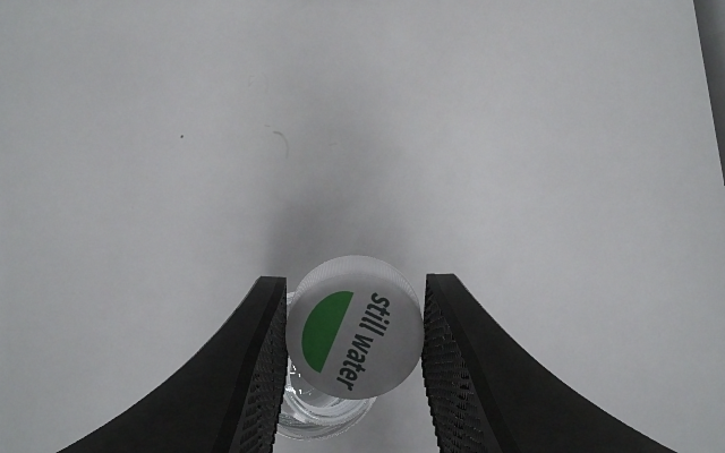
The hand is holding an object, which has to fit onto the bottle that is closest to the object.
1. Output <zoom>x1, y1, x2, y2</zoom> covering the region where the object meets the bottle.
<zoom>120, 93, 480, 453</zoom>
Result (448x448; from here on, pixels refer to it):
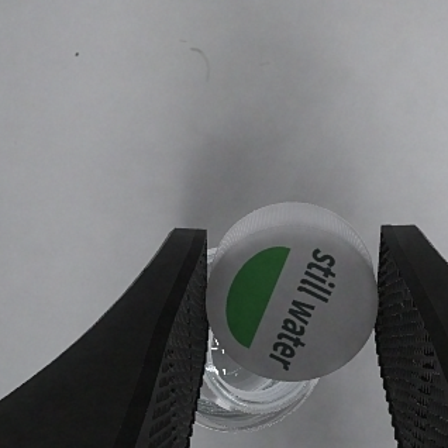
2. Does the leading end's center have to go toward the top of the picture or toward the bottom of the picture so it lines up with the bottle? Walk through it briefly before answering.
Leading end at (292, 278), bottle at (262, 349)
Gap along the axis ≈ 19.3 mm
Pushed straight on, it lands at (279, 282)
Its miss has a component of 66.3 px toward the top of the picture
Scale that way ≈ 4.68 px/mm
Offset = 66.3 / 4.68 = 14.2 mm
Answer: down
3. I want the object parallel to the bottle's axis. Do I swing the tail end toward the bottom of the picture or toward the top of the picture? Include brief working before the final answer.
Leading end at (292, 278)
10 mm back along its center line: (292, 302)
If it were straight, that would be at (301, 276)
The difference has a component of 25.5 px toward the bottom of the picture
At about 5.67 px/mm, that's 25.5 / 5.67 = 4.5 mm
Its tail end leans asin(4.5 / 10) = 27° that way, so its leading end points toward the top of the picture
Answer: up
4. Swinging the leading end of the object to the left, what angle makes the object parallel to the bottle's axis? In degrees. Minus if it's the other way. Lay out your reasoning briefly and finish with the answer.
Leading end at (292, 278)
10 mm back along its center line: (292, 302)
If it were straight, that would be at (301, 276)
The difference has a component of 7.8 px to the left
At about 5.51 px/mm, that's 7.8 / 5.51 = 1.4 mm
Its tail end leans asin(1.4 / 10) = 8° that way, so its leading end points to the right
Answer: 8
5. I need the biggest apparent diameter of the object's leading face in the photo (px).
162 px
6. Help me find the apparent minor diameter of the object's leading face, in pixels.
149 px
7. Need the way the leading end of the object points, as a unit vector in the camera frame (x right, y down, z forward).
[-0.01, -0.25, 0.97]
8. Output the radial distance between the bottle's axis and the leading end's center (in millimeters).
14.6 mm
